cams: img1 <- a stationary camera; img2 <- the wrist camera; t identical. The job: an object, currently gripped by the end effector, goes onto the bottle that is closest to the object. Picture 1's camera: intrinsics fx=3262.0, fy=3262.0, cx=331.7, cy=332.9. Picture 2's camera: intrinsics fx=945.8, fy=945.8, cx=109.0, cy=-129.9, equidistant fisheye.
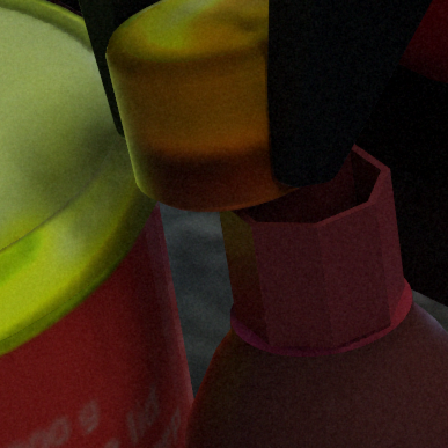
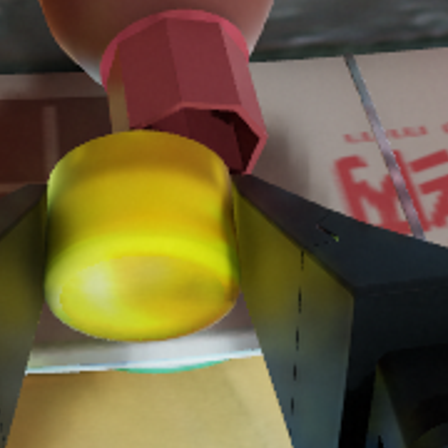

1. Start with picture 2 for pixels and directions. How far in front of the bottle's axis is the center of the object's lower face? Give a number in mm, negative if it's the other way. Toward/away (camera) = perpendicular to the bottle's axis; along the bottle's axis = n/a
-3

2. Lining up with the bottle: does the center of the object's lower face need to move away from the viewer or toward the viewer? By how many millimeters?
Toward, 3 mm

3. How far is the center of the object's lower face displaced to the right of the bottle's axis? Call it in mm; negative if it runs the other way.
-11

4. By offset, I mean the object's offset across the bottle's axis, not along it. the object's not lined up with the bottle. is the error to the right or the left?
to the left

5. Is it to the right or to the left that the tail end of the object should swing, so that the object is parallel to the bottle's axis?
Right

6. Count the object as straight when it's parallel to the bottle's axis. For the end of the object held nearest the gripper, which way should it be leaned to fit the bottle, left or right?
right
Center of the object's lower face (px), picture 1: [238, 167]
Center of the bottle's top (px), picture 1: [303, 184]
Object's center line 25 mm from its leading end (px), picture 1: [208, 31]
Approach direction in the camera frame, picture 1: [0.12, 0.83, 0.54]
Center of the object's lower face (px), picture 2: [139, 182]
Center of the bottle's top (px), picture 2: [192, 152]
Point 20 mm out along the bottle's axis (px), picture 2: [209, 237]
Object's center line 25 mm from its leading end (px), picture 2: [142, 293]
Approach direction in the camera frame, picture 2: [-0.09, -0.53, 0.85]
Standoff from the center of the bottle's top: 2 mm
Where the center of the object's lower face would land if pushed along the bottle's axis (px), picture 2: [138, 174]
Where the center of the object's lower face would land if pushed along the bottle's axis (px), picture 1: [240, 179]
